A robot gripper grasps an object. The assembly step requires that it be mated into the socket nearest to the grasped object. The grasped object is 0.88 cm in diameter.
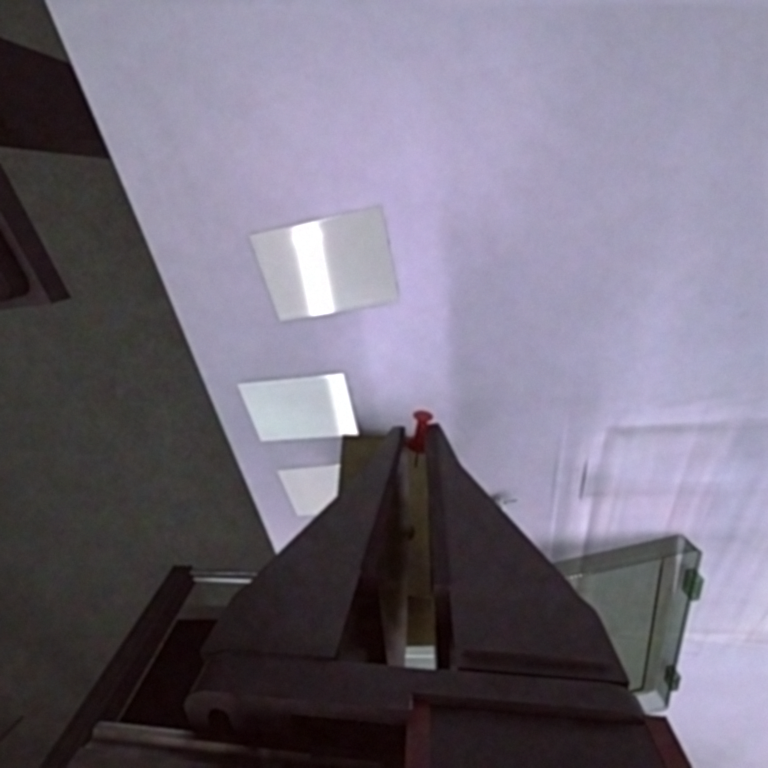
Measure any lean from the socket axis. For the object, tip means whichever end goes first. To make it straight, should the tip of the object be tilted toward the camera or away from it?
The tip should be tilted 5° away from the camera.
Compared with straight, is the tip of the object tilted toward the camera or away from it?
The tip is tilted 5° toward the camera.
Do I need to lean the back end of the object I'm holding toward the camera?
Yes.
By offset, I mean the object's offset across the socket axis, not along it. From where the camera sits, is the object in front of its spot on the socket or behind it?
in front
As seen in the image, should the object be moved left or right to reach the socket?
Left
